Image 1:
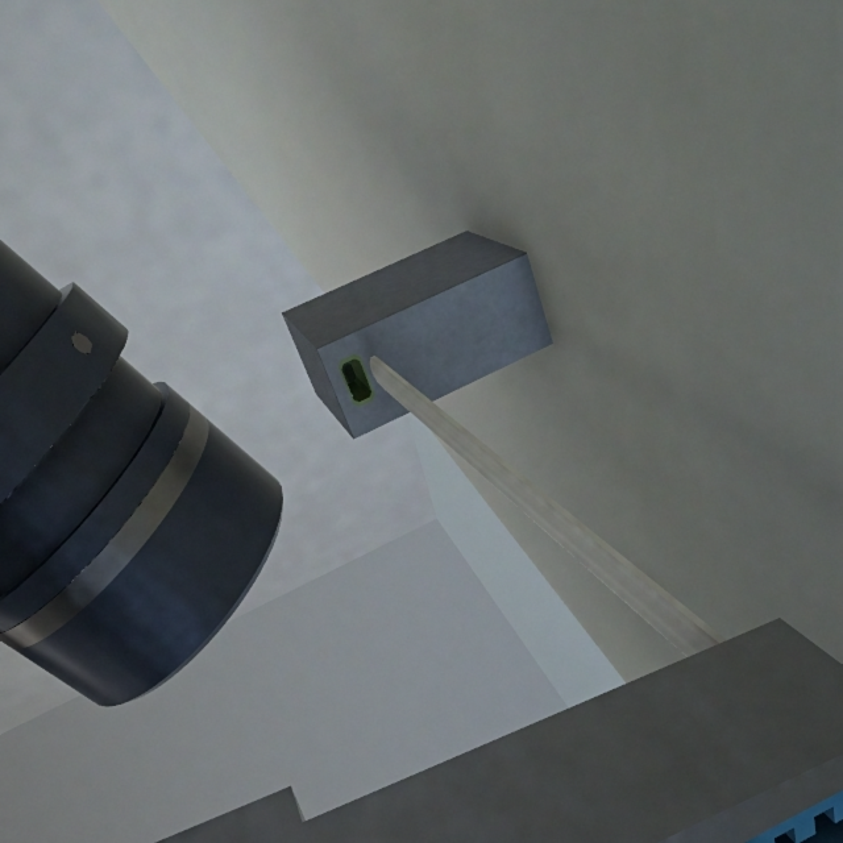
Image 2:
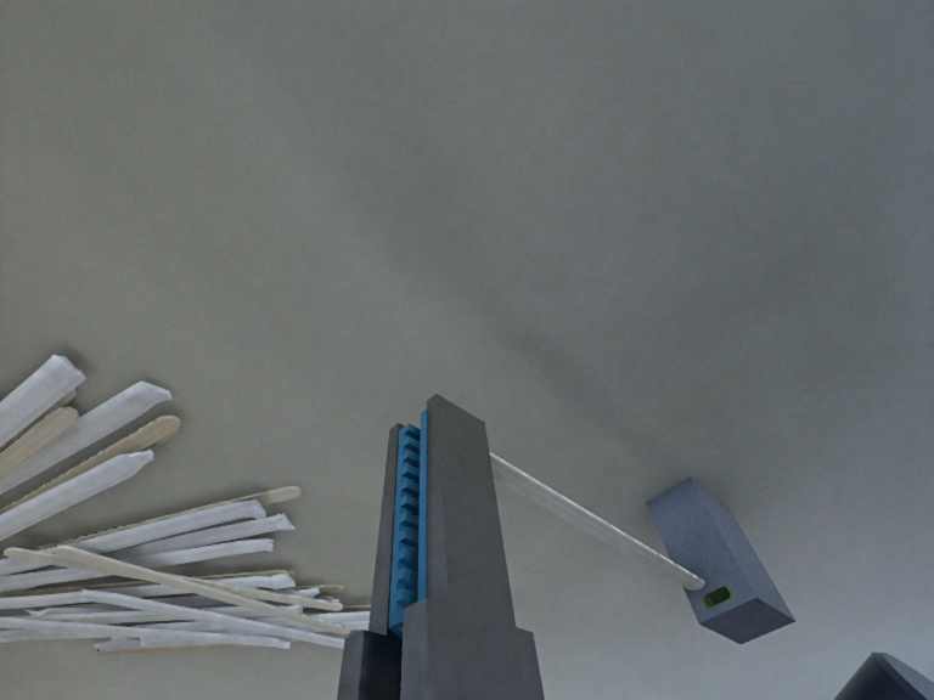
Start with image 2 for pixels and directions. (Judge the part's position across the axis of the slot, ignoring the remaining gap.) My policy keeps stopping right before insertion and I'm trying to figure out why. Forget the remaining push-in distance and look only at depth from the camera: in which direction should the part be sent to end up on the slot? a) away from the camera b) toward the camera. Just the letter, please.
b
